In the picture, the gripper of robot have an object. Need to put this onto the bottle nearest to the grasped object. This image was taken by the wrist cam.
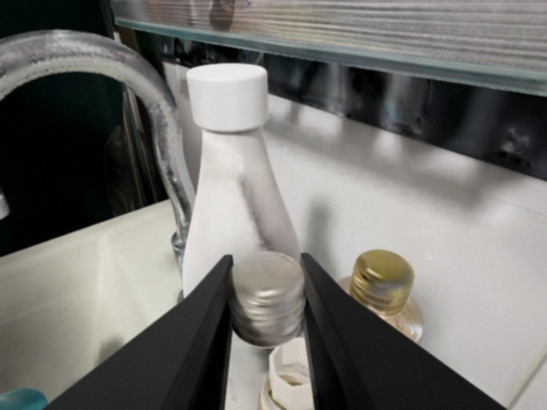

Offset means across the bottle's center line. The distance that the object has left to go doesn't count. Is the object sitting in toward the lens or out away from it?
out

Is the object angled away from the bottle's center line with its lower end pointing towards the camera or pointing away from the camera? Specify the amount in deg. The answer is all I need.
towards, 1 degree

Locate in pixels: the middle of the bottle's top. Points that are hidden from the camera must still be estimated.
[296, 361]

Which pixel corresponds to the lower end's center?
[267, 314]

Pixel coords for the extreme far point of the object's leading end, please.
[268, 286]

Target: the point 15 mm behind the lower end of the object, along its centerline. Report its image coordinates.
[267, 284]

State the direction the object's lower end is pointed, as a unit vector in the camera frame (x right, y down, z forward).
[-0.02, 0.85, 0.53]

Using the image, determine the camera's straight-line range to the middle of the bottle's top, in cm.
12.9 cm

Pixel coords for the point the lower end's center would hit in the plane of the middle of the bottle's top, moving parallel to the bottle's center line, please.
[267, 345]

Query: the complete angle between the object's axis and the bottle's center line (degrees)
2 degrees
